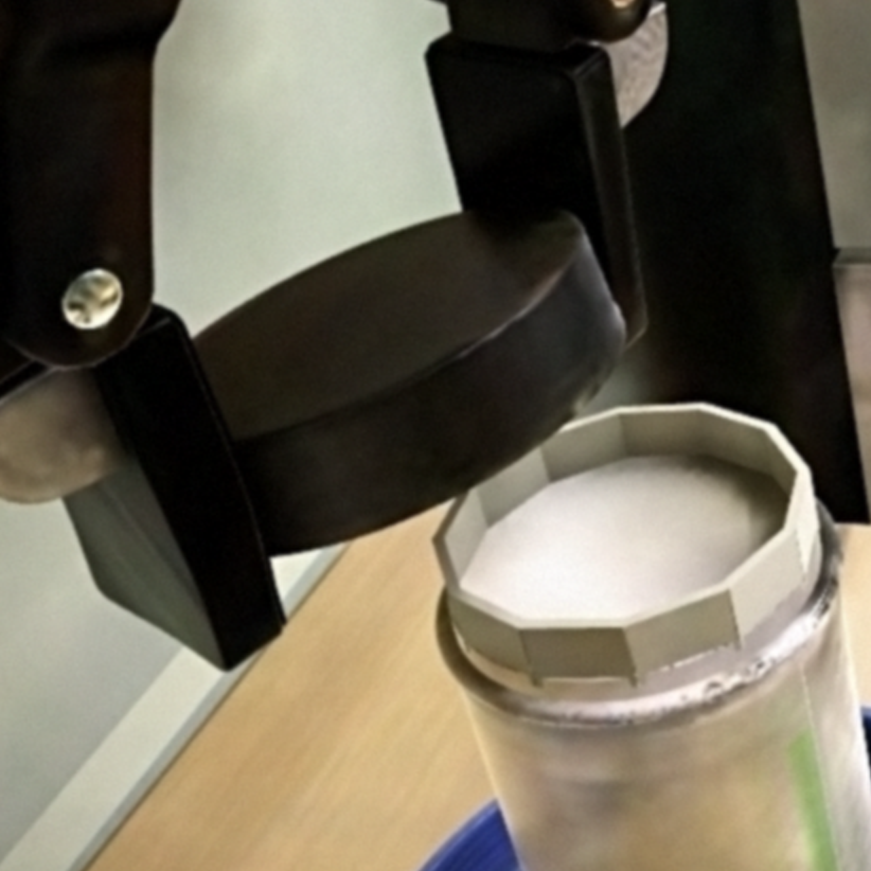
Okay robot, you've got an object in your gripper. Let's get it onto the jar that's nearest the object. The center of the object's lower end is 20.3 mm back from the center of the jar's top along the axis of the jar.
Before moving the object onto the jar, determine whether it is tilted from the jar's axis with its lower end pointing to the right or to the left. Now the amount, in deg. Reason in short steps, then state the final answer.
Lower end at (404, 413)
10 mm back along its center line: (363, 332)
If it were straight, that would be at (377, 330)
The difference has a component of 14.8 px to the left
At about 10.0 px/mm, that's 14.8 / 10.0 = 1.5 mm
Its top leans asin(1.5 / 10) = 9° that way, so its lower end points to the right
Final answer: 9° right
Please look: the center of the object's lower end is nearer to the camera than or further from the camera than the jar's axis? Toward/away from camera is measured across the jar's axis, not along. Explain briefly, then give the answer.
Lower end at (404, 413), jar at (621, 503)
Gap along the axis ≈ 20.3 mm
Pushed straight on, it lands at (453, 565)
Its miss has a component of 10.9 px nearer to the camera
Scale that way ≈ 4.91 px/mm
Offset = 10.9 / 4.91 = 2.2 mm
Final answer: Nearer
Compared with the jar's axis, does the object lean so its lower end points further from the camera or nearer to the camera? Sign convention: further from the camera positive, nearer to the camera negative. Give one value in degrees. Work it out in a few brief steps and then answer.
Lower end at (404, 413)
10 mm back along its center line: (363, 332)
If it were straight, that would be at (377, 330)
The difference has a component of 4.1 px further from the camera
At about 4.12 px/mm, that's 4.1 / 4.12 = 1.0 mm
Its top leans asin(1.0 / 10) = 6° that way, so its lower end points nearer to the camera
Final answer: -6
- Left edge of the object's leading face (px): (177, 511)
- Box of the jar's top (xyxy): [436, 403, 808, 629]
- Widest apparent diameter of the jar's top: 381 px
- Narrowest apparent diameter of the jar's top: 210 px
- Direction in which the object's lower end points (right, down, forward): [0.33, 0.86, 0.40]
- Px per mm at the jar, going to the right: 8.7
